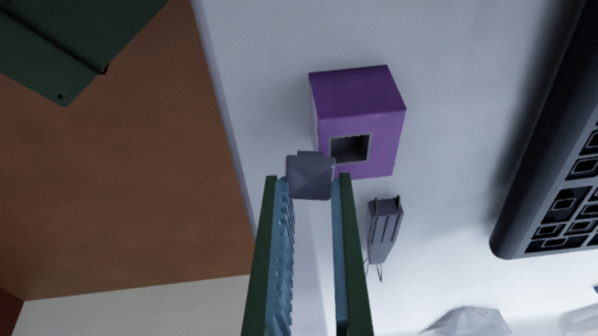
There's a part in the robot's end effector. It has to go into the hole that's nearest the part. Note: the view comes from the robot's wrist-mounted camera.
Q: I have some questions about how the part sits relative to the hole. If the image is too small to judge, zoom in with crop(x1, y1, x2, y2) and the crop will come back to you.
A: crop(190, 50, 390, 250)
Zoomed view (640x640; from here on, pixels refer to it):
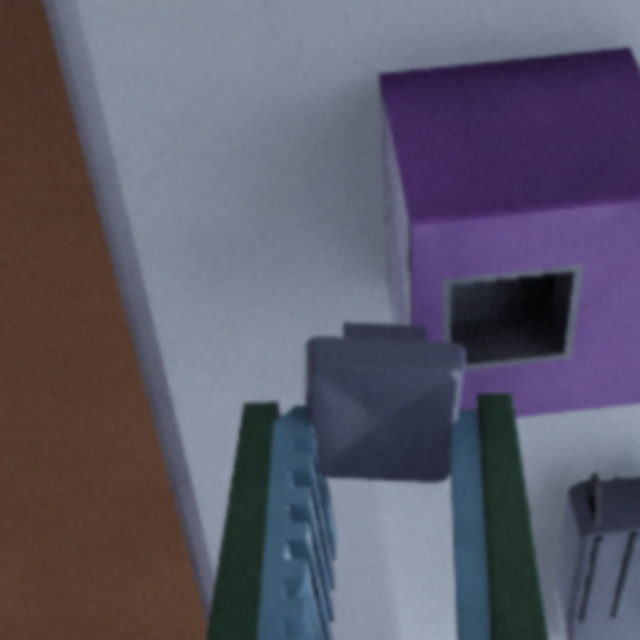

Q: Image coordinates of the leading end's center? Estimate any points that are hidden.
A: (383, 355)

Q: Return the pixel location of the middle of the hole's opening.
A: (509, 320)

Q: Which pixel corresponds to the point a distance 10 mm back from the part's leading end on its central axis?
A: (381, 419)

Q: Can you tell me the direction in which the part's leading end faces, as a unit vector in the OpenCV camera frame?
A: [0.04, -0.66, 0.75]

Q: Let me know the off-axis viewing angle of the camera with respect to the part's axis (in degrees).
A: 40

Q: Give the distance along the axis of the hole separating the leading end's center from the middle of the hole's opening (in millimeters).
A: 5.5

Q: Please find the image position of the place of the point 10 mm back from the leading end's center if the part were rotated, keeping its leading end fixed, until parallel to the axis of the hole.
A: (394, 427)

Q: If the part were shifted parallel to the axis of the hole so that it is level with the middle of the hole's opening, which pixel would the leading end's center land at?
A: (377, 319)

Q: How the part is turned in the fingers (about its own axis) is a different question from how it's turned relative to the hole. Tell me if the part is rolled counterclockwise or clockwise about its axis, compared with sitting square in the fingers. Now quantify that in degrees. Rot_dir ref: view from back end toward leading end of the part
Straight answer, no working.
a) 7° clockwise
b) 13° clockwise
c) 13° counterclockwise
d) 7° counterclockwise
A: a

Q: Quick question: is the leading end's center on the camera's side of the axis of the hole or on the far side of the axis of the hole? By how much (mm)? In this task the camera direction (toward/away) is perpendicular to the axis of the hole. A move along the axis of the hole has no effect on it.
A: 5.0 mm to the camera's side

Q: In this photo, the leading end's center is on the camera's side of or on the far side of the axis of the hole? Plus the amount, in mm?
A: 5.0 mm to the camera's side

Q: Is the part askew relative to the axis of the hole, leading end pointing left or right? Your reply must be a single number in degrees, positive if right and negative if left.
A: 6

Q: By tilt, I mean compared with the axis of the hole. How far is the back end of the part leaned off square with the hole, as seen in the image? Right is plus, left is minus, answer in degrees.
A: -6°

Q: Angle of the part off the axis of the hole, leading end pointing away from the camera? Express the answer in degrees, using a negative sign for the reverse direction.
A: 9

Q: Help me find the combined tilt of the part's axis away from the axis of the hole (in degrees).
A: 11
